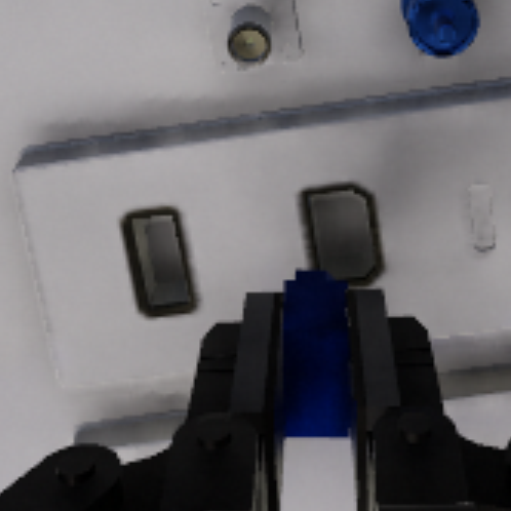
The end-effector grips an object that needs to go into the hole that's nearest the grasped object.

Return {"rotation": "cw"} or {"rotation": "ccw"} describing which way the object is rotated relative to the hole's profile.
{"rotation": "cw"}
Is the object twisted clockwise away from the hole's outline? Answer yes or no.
Yes
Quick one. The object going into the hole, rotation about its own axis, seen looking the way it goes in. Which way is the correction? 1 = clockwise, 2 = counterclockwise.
2
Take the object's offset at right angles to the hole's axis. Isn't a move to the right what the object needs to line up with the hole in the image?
Yes
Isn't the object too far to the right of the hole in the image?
No
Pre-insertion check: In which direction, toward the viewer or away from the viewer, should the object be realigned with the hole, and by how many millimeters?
Toward the viewer, 9.1 mm
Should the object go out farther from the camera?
No
